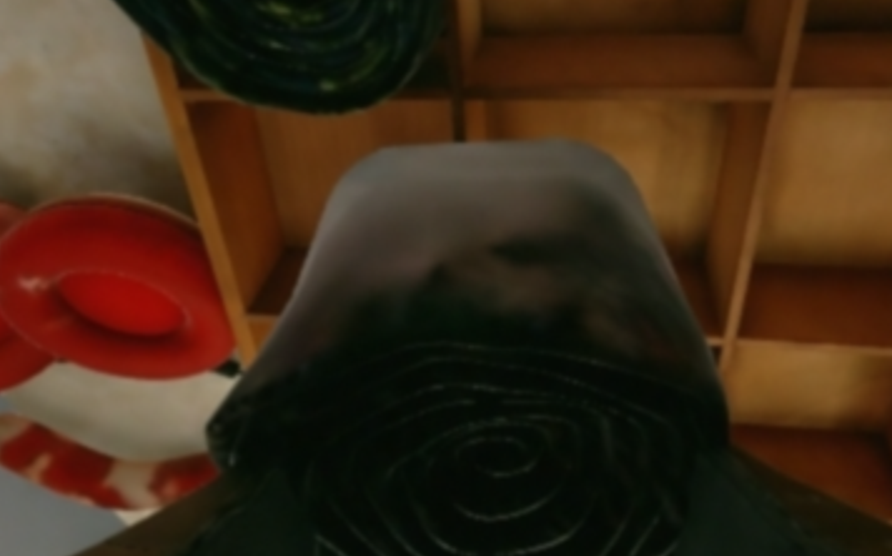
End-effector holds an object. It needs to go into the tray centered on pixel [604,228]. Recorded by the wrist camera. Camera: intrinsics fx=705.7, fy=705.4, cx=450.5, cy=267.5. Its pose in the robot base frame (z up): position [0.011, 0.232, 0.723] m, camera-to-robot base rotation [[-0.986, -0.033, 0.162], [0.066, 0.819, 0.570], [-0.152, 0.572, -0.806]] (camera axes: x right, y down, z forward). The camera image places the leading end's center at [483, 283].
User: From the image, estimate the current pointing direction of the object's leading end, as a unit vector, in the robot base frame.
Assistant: [0.13, 0.01, -0.99]

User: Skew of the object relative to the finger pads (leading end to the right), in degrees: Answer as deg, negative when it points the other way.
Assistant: 0

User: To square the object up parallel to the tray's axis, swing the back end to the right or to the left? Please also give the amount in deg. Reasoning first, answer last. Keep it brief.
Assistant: Leading end at [483, 283]
50 mm back along its center line: [486, 427]
If it were straight, that would be at [455, 428]
The difference has a component of 30.8 px to the right
At about 4.91 px/mm, that's 30.8 / 4.91 = 6.3 mm
Its back end leans asin(6.3 / 50) = 7° that way, so its leading end points to the left
So: left, 7°

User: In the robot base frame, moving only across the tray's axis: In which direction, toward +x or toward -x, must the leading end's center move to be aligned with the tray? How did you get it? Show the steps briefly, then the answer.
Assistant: Move to the right ≈ 32.2 mm, along [-1.00, 0.05, 0.00]
Move away from the viewer ≈ 3.7 mm, along [0.05, 1.00, 0.00]
x: 32.2 × -1.0 + 3.7 × 0.05 = -32.0 mm
So: -x

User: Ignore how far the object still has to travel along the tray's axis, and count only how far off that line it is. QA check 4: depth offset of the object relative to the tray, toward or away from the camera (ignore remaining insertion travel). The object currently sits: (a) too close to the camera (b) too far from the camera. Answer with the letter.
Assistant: a

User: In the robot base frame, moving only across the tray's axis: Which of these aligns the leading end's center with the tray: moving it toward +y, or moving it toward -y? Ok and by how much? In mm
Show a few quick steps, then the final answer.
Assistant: Move to the right ≈ 32.2 mm, along [-1.00, 0.05, 0.00]
Move away from the viewer ≈ 3.7 mm, along [0.05, 1.00, 0.00]
y: 32.2 × 0.05 + 3.7 × 1.0 = 5.3 mm
So: +y, 5.3 mm

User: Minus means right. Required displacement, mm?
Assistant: -32.2 mm

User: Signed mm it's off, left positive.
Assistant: 32.2 mm
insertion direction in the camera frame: [0.15, -0.57, 0.81]
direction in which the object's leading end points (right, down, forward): [0.03, -0.56, 0.83]
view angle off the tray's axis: 32°
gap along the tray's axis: 37.1 mm
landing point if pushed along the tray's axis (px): [497, 211]
